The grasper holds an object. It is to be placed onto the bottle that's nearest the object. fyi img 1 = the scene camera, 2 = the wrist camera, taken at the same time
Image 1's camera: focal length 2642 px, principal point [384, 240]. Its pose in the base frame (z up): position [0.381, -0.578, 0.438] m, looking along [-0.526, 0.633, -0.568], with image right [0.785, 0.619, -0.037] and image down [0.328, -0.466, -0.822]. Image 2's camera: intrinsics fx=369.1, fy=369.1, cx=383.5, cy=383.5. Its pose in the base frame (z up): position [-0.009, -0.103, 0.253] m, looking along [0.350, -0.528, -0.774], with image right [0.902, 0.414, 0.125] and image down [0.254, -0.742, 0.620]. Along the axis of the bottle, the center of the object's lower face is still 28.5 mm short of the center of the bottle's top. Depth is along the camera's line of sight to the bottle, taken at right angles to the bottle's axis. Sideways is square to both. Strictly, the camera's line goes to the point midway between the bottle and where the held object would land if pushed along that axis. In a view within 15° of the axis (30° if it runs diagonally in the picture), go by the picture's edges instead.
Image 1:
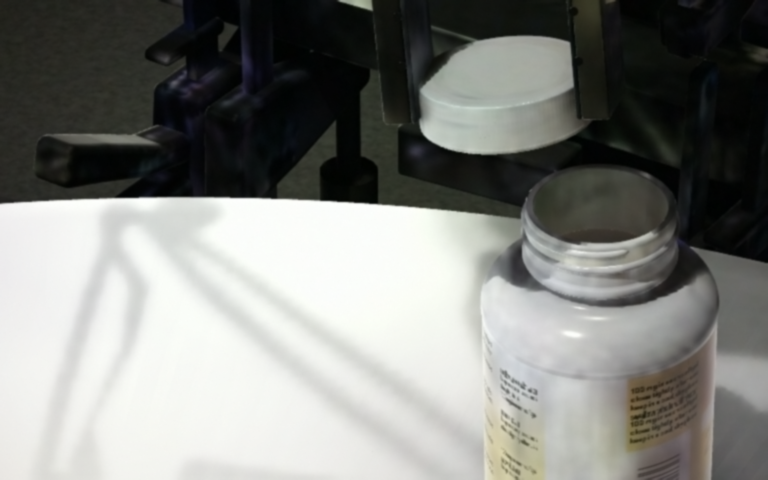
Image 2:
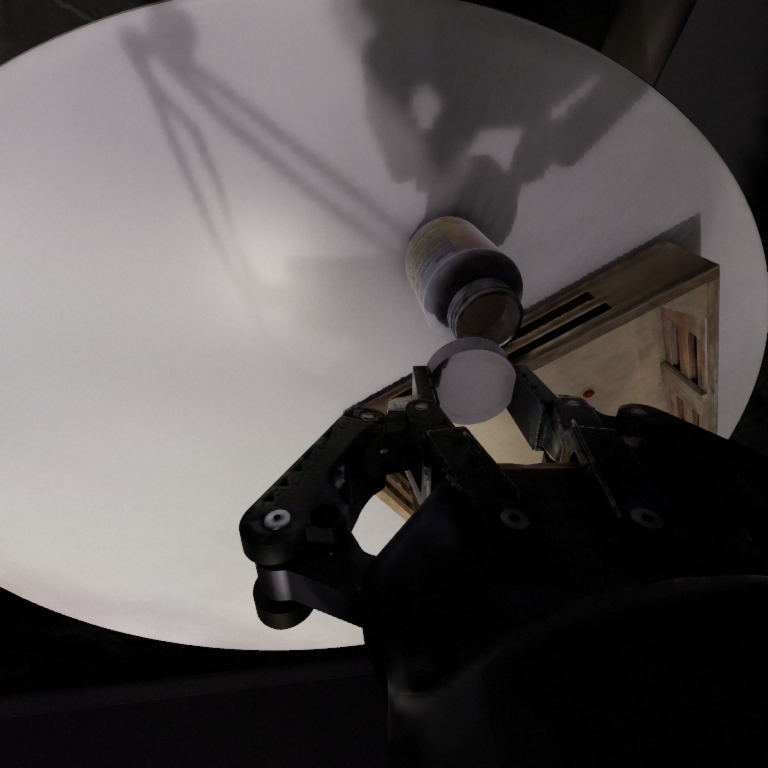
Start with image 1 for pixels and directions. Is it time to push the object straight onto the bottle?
Not yet. Tilt the object's back end 5° to the right and 8° nearer to the camera, pivoting on its leading end. Move the object 20.9 mm to the right and 6.8 mm further from the camera. Then guide it straight on.
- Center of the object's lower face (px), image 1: [508, 115]
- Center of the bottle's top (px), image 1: [600, 204]
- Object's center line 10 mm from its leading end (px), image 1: [504, 75]
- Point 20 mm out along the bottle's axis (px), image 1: [601, 131]
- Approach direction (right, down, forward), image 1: [0.04, 0.82, 0.57]
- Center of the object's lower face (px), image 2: [466, 376]
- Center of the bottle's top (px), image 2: [489, 323]
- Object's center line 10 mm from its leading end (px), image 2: [471, 388]
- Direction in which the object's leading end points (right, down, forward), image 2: [-0.01, -0.53, 0.85]
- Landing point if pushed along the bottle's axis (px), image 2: [450, 343]
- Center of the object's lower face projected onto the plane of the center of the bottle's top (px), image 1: [510, 221]
